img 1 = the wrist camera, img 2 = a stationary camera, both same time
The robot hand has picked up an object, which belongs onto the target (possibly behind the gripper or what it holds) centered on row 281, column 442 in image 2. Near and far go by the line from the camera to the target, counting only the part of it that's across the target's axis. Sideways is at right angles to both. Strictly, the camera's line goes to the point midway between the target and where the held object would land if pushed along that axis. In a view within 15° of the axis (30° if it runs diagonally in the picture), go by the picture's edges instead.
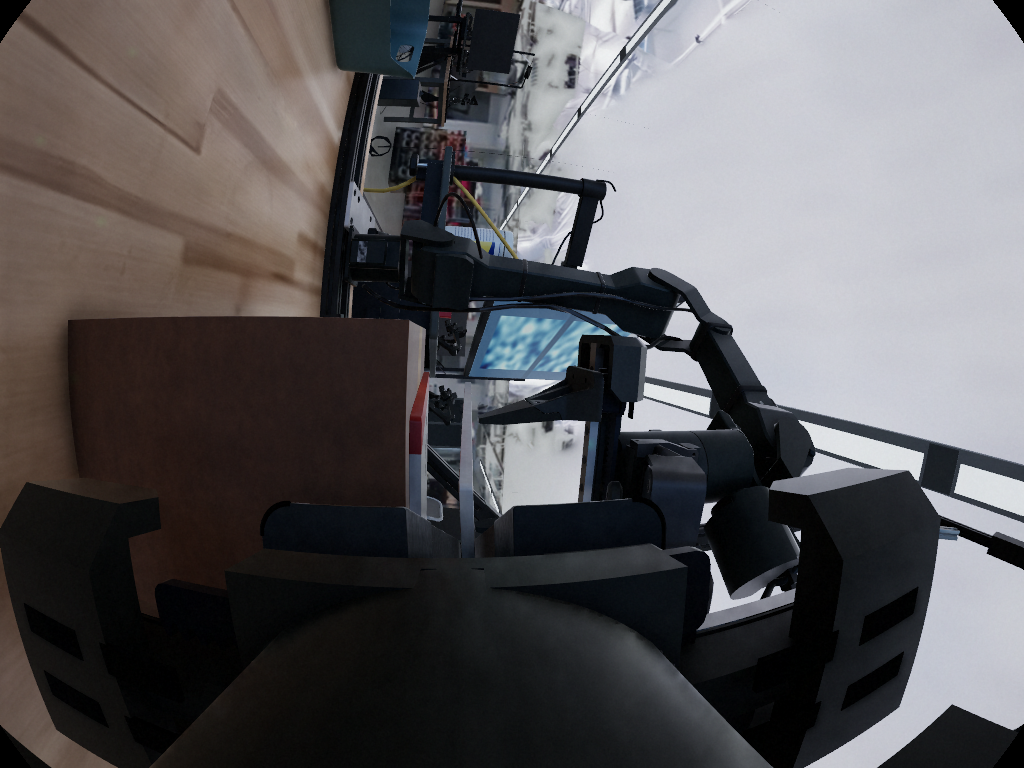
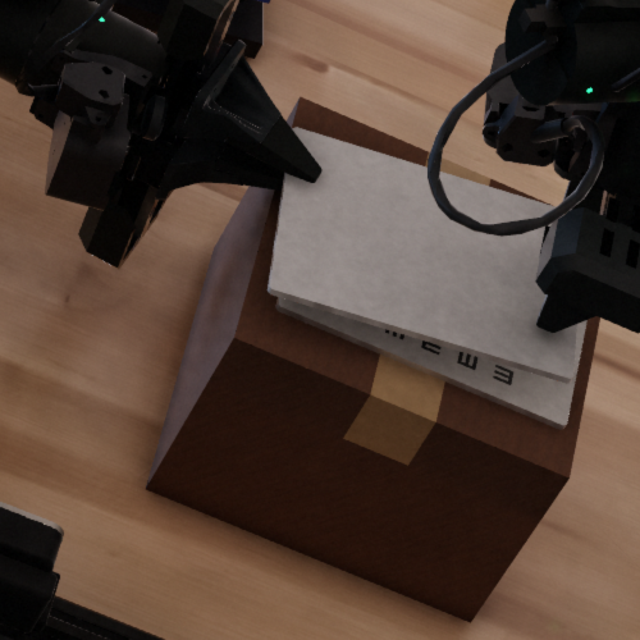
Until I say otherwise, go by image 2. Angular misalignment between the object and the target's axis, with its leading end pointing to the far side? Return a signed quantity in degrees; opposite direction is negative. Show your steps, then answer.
Leading end at (428, 256)
10 mm back along its center line: (435, 242)
If it were straight, that would be at (436, 244)
The difference has a component of 0.5 px to the far side
At about 1.33 px/mm, that's 0.5 / 1.33 = 0.4 mm
Its rear end leans asin(0.4 / 10) = 2° that way, so its leading end points to the near side
Answer: -2
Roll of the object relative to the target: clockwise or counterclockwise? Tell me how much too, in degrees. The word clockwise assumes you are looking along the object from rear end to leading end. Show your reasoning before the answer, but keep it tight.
Across its leading end, its midline runs from (278, 210) to (576, 301)
Matched to the target, that would run from (280, 203) to (576, 308)
So it's rolled about 4° counterclockwise
Answer: 4° counterclockwise
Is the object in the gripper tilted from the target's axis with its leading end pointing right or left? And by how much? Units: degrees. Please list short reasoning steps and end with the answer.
Leading end at (428, 256)
10 mm back along its center line: (435, 242)
If it were straight, that would be at (436, 244)
The difference has a component of 1.8 px left
At about 1.98 px/mm, that's 1.8 / 1.98 = 0.9 mm
Its rear end leans asin(0.9 / 10) = 5° that way, so its leading end points right
Answer: 5° right
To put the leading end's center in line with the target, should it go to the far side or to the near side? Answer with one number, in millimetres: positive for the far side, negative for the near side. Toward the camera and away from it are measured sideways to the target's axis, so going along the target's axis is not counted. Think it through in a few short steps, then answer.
Image 2: leading end at (428, 256), target at (442, 281)
Image 1: leading end at (466, 533), target at (425, 505)
Let g be the gap along the axis, d the offset away from image 2's camera, and s the offset to the right in image 2
s ≈ -12.6 mm
In image 2 it looks 7.1 mm out along the axis: 0.74 g + 0.67 d = 7.1
In image 1 it looks 14.2 mm across the axis (down is positive): -0.98 d - 0.17 s = 14.2
Solving: g = 20.7 mm, d = -12.3 mm
Answer: 12.3
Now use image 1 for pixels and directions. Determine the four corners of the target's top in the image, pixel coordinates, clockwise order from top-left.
(429, 371), (429, 704), (427, 540), (422, 416)
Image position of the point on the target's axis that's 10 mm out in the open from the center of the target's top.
(444, 505)
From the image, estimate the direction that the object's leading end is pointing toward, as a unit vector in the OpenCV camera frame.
[-1.00, 0.01, -0.10]
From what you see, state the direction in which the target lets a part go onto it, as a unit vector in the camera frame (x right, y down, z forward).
[-0.98, -0.04, -0.18]
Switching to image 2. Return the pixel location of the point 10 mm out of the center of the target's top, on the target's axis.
(450, 269)
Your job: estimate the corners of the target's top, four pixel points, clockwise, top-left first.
(320, 138), (600, 258), (567, 427), (276, 305)
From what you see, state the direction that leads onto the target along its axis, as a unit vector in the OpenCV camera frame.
[-0.41, 0.63, 0.66]
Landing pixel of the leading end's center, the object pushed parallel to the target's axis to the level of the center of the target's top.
(412, 282)
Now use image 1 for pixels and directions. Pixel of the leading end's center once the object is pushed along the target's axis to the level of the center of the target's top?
(424, 533)
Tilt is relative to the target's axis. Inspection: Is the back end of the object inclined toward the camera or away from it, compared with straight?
The back end is inclined 6° toward the camera.
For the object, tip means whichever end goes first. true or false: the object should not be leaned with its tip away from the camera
true
